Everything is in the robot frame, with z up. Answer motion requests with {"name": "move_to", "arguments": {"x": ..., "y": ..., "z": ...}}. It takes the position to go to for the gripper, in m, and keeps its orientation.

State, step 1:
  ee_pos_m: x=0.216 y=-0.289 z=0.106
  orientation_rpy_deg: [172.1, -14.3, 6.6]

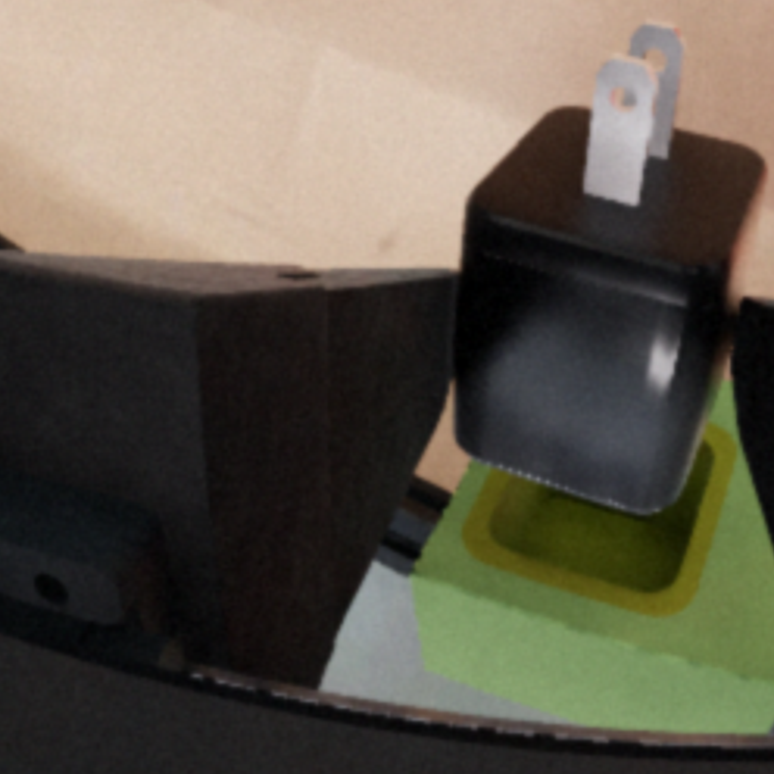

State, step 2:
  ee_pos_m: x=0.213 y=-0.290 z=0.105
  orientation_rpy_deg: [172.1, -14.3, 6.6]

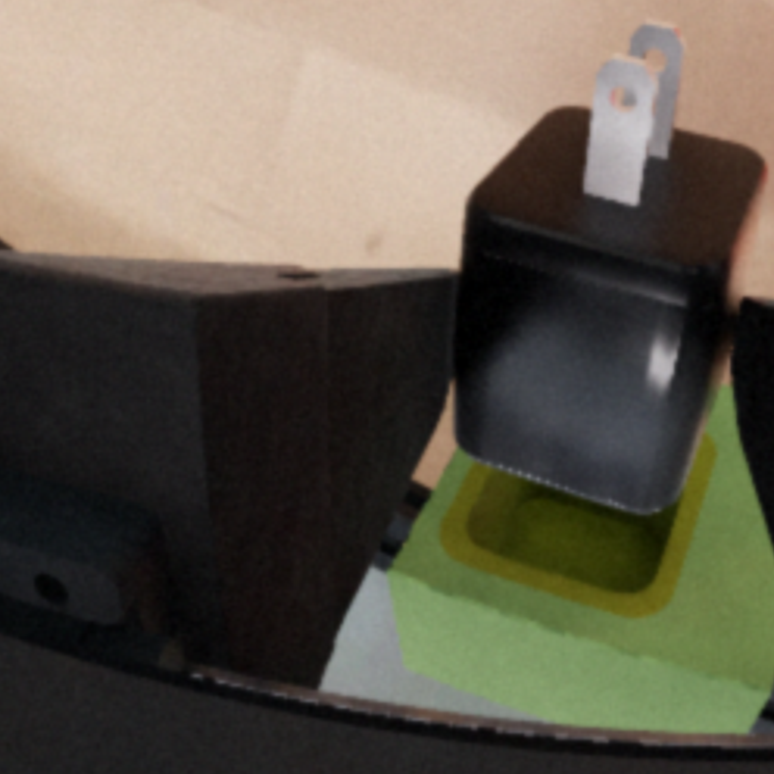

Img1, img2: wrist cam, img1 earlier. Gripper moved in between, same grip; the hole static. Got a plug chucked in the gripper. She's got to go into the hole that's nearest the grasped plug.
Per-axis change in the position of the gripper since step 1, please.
x=-0.003 y=-0.001 z=-0.001
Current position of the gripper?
x=0.213 y=-0.290 z=0.105
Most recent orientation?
[172.1, -14.3, 6.6]
